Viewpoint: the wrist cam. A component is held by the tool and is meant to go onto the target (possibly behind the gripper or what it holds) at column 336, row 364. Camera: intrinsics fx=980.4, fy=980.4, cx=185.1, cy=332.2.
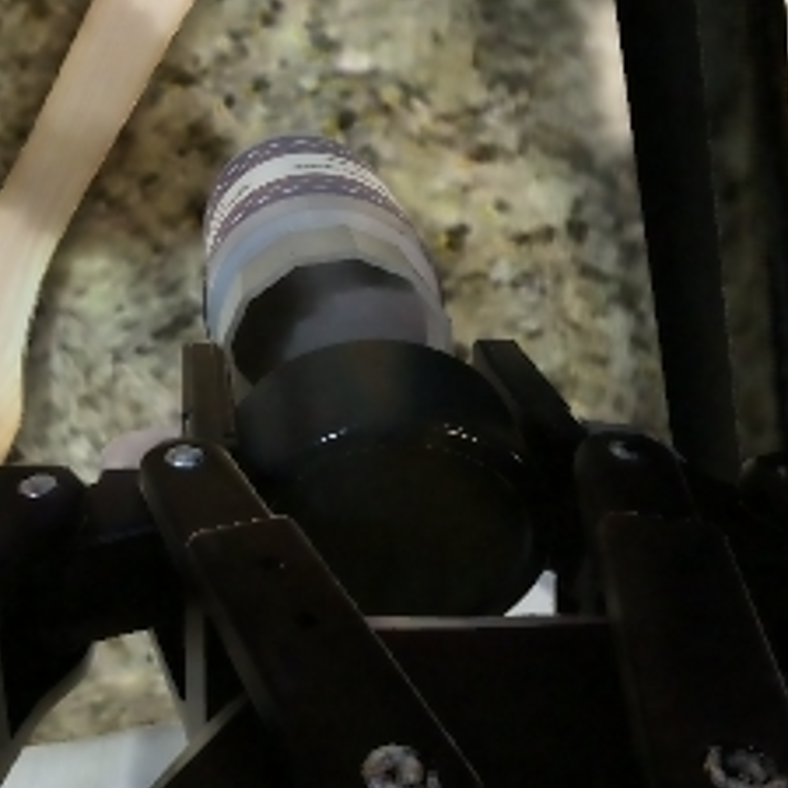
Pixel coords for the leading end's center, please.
(363, 454)

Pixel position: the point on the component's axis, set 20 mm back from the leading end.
(388, 547)

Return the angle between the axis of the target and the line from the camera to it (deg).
23°

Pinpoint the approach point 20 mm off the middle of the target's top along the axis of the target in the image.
(351, 415)

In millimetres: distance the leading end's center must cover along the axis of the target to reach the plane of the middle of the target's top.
13.8 mm

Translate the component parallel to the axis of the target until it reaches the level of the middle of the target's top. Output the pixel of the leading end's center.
(352, 417)

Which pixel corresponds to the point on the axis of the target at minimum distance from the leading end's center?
(346, 398)

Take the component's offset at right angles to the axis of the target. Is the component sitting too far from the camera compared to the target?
Yes

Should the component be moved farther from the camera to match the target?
No

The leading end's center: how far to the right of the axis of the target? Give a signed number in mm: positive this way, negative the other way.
0.0

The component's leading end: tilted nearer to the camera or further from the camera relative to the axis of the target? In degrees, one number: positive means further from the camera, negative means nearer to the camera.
-13

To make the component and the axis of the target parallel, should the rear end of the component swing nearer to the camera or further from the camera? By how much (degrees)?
nearer, 13°
